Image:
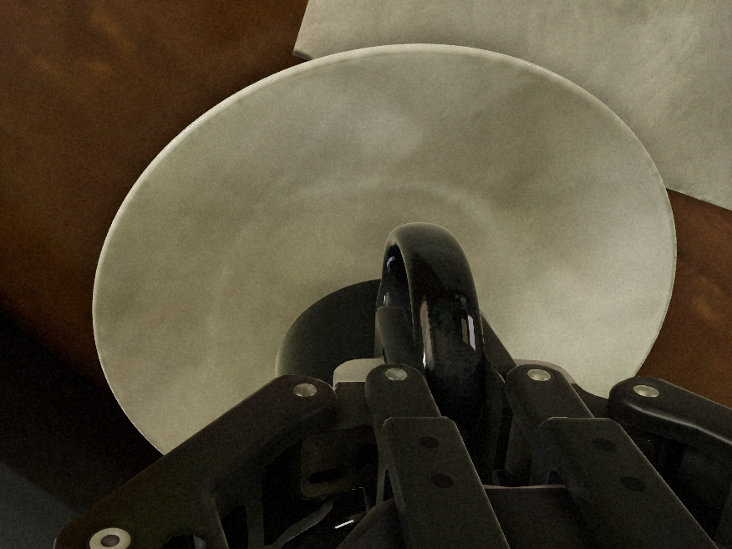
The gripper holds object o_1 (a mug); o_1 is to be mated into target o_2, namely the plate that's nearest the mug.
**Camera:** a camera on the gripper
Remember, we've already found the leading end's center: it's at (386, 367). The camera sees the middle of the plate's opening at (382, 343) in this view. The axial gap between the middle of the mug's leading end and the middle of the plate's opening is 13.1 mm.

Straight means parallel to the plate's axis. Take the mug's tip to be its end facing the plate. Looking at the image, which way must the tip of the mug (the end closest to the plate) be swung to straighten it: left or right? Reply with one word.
left

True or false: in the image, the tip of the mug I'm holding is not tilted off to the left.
True

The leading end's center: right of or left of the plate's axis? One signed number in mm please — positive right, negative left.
-0.8

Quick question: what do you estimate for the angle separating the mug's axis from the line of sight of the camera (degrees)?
42

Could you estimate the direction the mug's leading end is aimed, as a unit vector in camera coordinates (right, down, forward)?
[0.00, -0.61, 0.79]

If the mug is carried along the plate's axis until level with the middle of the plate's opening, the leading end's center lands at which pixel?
(380, 345)
